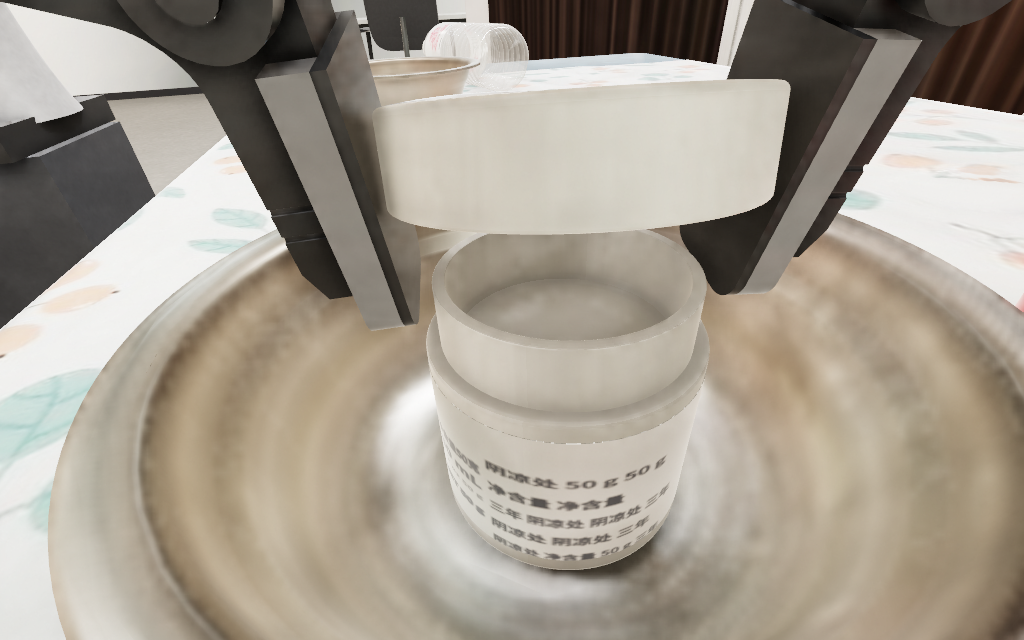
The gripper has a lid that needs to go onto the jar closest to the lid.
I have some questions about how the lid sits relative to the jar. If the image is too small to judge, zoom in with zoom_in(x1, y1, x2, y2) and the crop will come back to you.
zoom_in(350, 10, 910, 570)
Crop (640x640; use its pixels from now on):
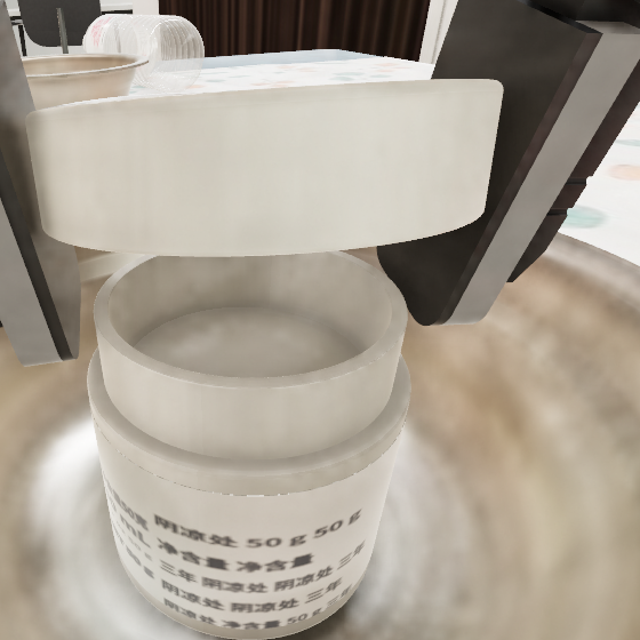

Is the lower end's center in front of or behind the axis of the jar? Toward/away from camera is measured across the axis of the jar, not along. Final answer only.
in front

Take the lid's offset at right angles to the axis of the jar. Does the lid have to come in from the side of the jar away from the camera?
No

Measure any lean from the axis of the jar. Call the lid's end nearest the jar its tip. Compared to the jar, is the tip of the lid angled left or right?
Right.

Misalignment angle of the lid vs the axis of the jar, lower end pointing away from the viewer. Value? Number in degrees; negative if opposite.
-11

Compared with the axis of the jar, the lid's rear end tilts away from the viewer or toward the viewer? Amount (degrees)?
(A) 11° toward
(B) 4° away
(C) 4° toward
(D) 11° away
D
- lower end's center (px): [251, 208]
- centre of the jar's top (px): [246, 294]
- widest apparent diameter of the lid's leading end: 440 px
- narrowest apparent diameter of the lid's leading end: 71 px
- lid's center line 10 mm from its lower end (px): [251, 121]
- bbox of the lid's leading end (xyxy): [44, 183, 483, 257]
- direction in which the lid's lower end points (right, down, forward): [0.06, 0.92, 0.40]
